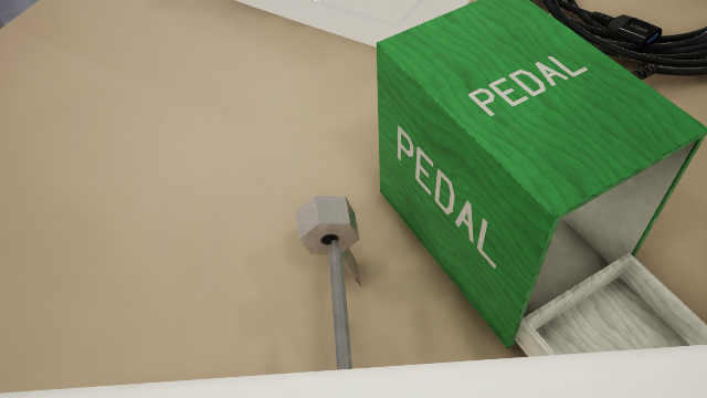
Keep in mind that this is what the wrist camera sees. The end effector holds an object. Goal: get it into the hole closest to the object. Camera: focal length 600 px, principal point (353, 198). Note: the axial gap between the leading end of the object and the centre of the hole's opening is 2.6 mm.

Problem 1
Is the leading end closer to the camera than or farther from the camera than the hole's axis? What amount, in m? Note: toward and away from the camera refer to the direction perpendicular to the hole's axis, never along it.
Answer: 0.0022 m closer
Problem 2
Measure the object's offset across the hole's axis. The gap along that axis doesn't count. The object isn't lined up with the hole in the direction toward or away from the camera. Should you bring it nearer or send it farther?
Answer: Farther
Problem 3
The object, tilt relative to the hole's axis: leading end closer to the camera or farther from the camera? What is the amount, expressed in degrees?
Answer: 0.3° farther
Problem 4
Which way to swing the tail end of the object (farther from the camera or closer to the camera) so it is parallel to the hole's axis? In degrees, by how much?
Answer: 0.3° farther
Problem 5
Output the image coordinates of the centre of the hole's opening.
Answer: (329, 239)
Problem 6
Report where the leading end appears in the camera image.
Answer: (334, 241)
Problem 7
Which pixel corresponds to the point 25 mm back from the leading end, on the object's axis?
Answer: (338, 291)
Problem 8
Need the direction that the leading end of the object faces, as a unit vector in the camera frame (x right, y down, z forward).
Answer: [-0.09, -0.78, 0.62]
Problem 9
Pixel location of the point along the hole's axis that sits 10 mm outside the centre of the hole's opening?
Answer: (332, 258)
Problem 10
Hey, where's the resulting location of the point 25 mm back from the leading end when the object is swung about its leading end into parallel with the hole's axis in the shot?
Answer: (341, 291)
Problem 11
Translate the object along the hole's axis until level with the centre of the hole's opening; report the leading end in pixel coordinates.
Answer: (333, 236)
